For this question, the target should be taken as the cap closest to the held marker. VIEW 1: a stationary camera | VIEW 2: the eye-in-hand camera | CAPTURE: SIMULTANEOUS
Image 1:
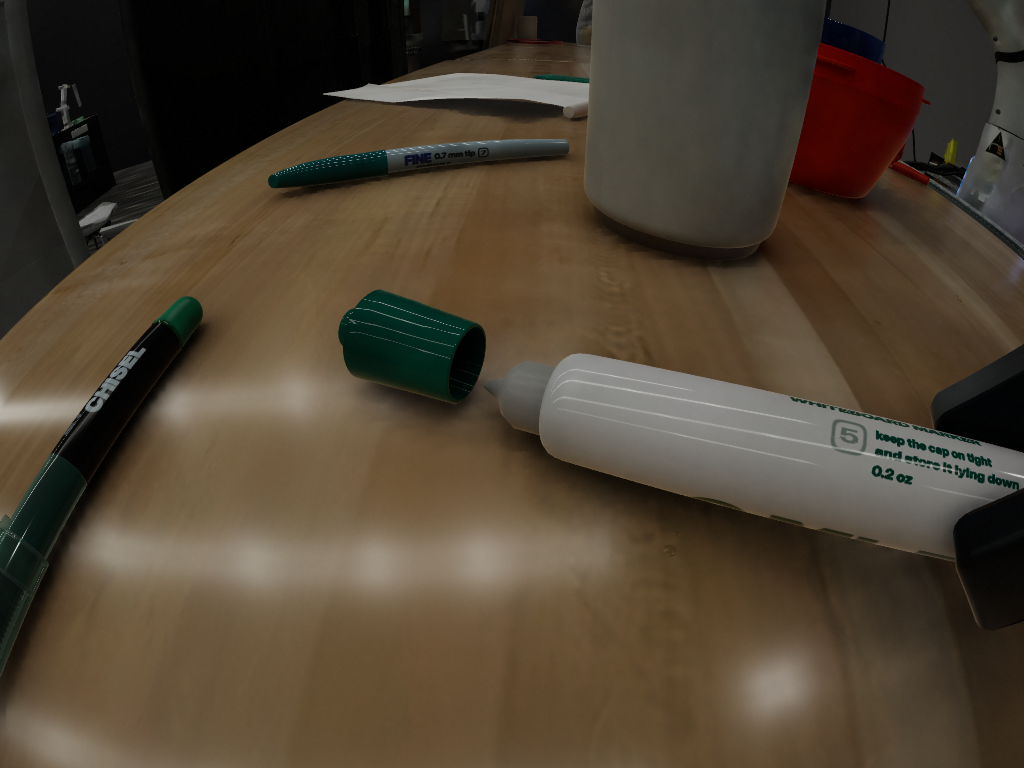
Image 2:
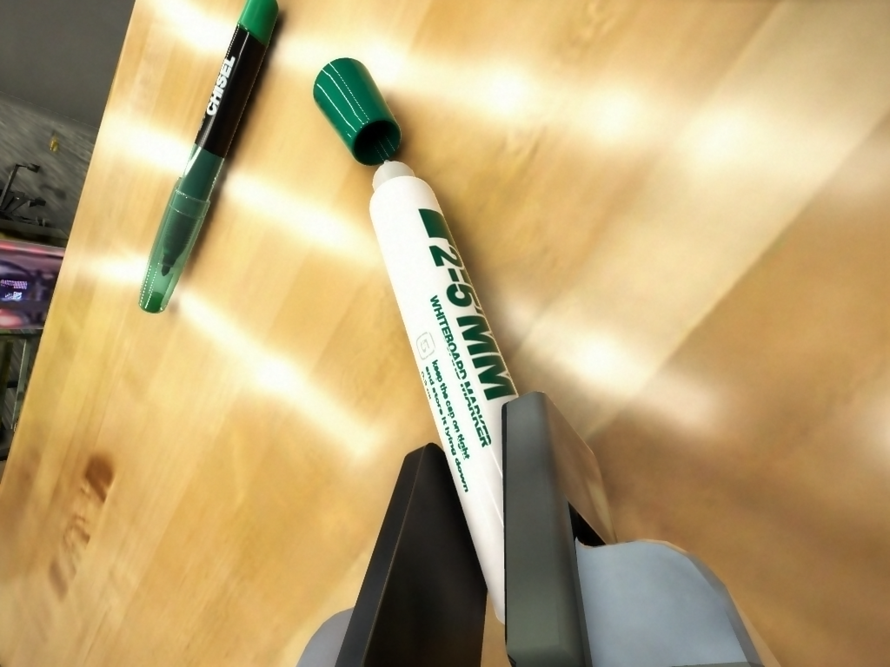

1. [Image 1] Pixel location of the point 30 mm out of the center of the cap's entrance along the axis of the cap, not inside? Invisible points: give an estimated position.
[630, 414]
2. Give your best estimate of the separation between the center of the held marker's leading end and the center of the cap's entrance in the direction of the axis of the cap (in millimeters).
4
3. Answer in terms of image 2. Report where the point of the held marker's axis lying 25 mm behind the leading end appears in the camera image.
[411, 229]
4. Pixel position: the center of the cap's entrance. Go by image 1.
[468, 364]
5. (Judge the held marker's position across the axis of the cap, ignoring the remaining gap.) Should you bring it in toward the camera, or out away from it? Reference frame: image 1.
In toward the camera
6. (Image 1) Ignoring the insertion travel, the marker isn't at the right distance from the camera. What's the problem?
It's too far from the camera.
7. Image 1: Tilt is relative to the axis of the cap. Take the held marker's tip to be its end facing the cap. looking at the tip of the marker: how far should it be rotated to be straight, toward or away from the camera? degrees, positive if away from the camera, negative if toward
-12.4°
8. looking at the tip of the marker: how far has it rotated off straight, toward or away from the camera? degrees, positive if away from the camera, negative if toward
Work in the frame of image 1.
+12.4°
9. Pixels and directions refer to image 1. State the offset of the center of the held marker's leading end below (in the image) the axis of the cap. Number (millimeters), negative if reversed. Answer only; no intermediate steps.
3
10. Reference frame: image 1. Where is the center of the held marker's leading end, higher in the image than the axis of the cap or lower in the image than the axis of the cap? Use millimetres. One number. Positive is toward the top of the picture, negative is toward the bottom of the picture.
-3
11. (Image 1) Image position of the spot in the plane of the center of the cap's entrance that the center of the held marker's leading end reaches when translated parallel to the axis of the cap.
[465, 378]
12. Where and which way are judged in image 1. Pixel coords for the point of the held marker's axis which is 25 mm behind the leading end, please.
[618, 417]
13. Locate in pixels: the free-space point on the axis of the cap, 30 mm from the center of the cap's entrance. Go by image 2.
[429, 226]
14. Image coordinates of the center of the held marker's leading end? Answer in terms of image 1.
[485, 385]
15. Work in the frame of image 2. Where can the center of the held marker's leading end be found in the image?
[386, 161]
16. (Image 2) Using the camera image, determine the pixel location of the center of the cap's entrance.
[377, 143]
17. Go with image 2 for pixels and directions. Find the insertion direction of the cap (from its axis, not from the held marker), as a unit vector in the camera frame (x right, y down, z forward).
[-0.49, -0.83, 0.25]
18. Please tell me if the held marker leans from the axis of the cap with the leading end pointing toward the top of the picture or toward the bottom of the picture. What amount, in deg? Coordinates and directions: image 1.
3.6° down
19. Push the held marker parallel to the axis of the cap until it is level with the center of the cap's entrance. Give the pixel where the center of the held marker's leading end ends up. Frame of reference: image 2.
[380, 151]
